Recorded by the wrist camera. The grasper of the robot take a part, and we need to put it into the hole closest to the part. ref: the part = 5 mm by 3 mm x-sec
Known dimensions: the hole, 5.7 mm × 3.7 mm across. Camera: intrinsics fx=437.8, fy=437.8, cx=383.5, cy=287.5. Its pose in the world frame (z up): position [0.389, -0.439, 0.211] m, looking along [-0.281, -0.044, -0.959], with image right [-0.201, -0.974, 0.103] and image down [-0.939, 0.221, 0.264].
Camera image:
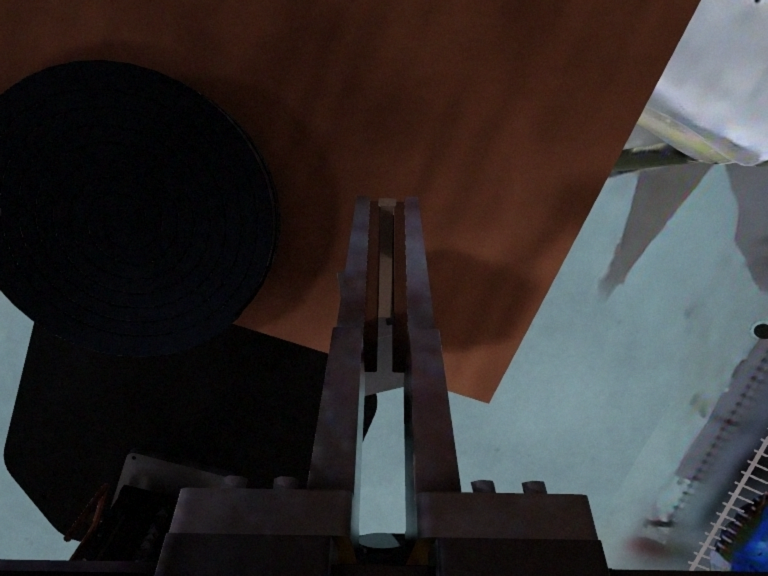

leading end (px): x=384, y=314
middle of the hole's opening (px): x=393, y=320
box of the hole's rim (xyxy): [385, 315, 401, 325]
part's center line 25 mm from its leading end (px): x=385, y=272
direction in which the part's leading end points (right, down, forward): [-0.01, 0.60, 0.80]
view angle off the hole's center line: 41.1°
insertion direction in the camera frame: [0.13, 0.70, 0.70]
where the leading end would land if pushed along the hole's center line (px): x=385, y=317
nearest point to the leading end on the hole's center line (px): x=392, y=316

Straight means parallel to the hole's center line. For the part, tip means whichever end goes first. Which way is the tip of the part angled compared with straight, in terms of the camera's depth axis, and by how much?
Away from the camera, 9.1°

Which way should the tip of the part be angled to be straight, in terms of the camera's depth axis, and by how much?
Toward the camera, 9.1°

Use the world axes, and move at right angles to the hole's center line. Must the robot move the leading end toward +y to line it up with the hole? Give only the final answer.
no

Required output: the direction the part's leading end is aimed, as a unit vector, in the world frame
[-0.79, 0.11, -0.61]

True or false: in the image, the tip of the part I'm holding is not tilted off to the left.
False

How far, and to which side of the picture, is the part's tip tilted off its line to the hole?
7.0° to the left

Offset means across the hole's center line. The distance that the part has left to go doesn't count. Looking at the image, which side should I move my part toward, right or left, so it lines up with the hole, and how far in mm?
Right, 3 mm

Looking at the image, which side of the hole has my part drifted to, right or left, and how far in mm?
Left, 3 mm

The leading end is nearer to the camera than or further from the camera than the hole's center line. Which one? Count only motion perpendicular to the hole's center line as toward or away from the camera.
further

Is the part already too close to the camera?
No

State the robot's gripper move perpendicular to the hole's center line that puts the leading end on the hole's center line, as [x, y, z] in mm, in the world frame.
[-1.1, -2.8, 2.0]

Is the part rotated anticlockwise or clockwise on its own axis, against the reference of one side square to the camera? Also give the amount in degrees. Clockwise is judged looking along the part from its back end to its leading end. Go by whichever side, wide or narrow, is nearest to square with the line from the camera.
0.4° clockwise

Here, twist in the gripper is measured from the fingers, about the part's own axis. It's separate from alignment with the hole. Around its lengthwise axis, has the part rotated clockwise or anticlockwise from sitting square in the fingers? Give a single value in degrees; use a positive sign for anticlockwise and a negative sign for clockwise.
-1.0
